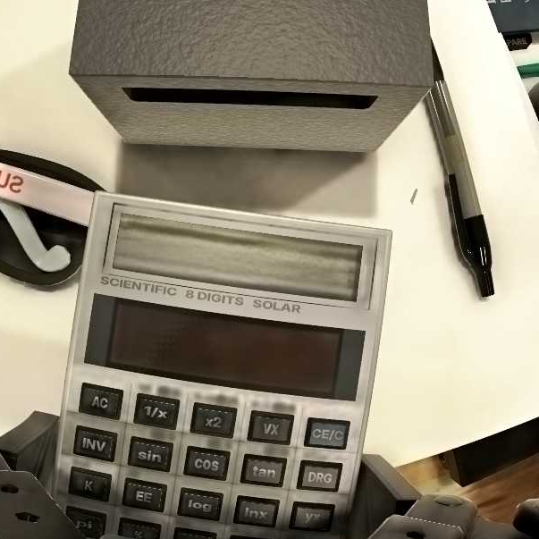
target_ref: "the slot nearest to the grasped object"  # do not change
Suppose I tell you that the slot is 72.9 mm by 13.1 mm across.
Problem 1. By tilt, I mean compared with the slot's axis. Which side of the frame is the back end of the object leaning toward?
Left
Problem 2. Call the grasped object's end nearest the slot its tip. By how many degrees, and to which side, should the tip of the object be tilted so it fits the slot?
5° to the left
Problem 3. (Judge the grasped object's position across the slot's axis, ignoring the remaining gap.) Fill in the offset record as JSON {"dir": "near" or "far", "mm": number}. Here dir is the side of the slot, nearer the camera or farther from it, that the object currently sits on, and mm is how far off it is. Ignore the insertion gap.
{"dir": "near", "mm": 23.6}
